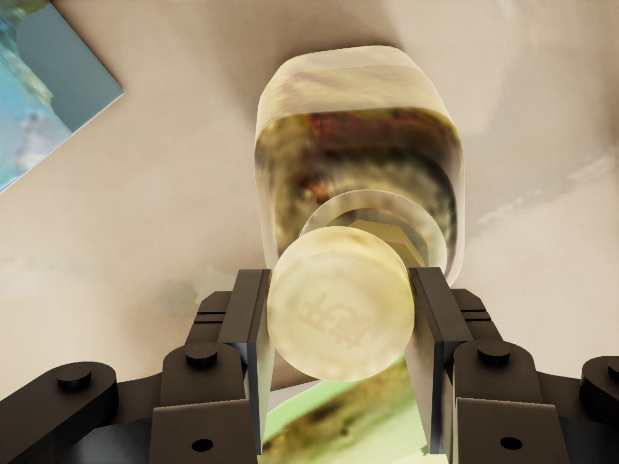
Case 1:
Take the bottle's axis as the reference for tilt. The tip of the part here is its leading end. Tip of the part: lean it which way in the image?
Right

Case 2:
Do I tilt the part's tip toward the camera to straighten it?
Yes.

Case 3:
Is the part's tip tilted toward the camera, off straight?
No.

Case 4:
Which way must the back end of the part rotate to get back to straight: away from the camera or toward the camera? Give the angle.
Away from the camera, 3.7°

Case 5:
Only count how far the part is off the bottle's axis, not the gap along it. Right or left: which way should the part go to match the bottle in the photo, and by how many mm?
Right, 7 mm

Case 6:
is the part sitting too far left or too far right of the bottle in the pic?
too far left

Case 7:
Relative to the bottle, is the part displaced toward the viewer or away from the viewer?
Toward the viewer
